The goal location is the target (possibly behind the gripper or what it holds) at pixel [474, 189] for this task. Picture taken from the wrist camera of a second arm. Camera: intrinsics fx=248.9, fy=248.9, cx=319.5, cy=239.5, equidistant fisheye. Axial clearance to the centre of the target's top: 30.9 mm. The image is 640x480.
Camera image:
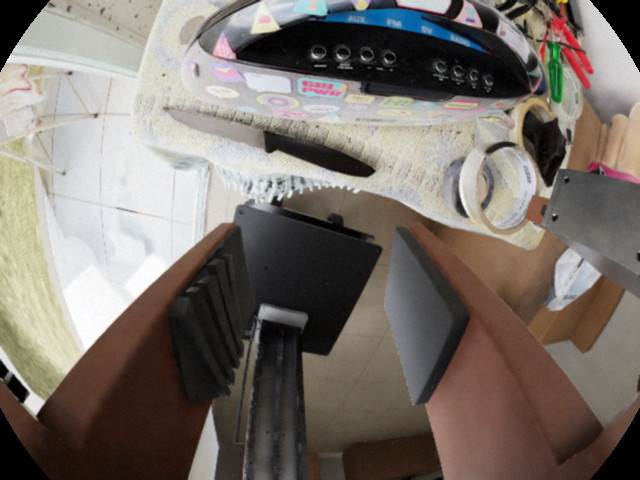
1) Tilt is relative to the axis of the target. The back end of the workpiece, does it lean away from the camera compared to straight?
No
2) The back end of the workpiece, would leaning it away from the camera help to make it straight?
Yes
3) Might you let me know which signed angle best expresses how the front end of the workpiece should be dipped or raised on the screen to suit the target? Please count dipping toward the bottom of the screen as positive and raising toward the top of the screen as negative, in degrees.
-4°
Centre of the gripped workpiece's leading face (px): (494, 184)
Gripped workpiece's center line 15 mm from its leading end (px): (503, 186)
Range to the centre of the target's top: 30.9 cm
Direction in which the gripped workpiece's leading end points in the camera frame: [0.00, -0.31, 0.95]
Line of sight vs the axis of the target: 41°
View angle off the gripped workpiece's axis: 40°
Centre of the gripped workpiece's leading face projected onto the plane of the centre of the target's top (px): (477, 179)
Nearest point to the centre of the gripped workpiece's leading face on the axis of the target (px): (491, 196)
